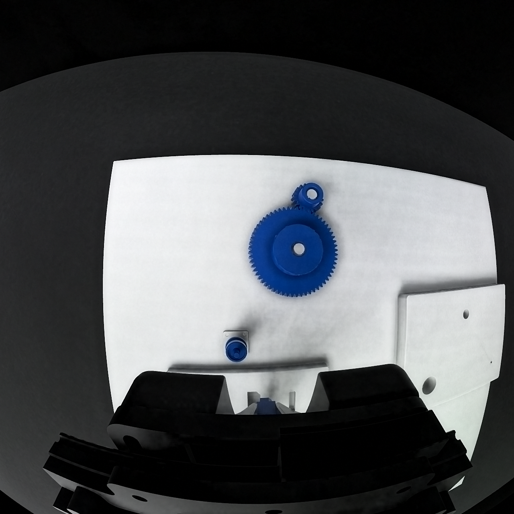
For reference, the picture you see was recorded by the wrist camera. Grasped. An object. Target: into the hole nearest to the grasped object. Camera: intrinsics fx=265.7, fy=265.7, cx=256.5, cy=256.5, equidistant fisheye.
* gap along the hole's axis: 8 mm
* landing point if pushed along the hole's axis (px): (264, 403)
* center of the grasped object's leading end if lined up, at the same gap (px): (255, 408)
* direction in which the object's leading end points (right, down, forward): [0.01, 0.08, 1.00]

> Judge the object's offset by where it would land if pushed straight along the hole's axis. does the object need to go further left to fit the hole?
yes

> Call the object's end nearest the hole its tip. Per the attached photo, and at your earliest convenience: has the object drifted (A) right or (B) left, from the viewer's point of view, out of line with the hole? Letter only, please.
A
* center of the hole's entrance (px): (254, 403)
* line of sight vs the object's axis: 28°
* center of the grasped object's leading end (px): (266, 408)

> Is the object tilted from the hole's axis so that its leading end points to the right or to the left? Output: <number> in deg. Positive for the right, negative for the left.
6

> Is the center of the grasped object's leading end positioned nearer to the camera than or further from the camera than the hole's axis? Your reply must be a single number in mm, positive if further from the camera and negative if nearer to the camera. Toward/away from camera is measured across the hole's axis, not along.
2

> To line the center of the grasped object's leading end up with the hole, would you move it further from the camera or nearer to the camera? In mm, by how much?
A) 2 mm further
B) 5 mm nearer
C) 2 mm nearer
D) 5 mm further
C
